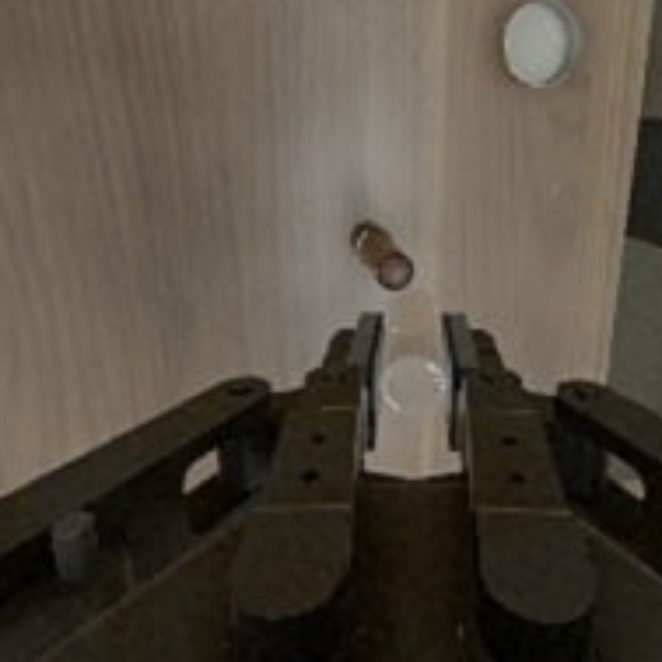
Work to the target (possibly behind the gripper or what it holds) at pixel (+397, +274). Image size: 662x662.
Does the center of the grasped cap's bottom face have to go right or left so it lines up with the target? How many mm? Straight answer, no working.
0 mm
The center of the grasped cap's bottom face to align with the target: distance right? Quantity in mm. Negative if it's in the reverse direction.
0
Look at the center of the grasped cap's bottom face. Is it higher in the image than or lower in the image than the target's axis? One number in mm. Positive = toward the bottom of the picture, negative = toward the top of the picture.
+8
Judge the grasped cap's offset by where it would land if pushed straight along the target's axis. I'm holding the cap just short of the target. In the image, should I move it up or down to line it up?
up
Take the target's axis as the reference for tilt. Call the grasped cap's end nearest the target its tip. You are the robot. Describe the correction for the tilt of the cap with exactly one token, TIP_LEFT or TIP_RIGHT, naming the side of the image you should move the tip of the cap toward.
TIP_LEFT
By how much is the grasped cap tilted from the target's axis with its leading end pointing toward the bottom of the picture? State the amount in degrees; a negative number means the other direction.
-1
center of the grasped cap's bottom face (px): (412, 311)
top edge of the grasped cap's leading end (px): (412, 286)
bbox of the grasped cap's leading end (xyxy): [386, 286, 438, 335]
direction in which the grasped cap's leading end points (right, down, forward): [0.01, -0.26, 0.96]
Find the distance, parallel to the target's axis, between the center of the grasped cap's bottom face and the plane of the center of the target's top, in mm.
Can't tell exactly at this size: roughly 3 to 24 mm. A closer look would settle it.
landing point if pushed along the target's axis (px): (398, 293)
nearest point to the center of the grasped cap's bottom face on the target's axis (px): (410, 290)
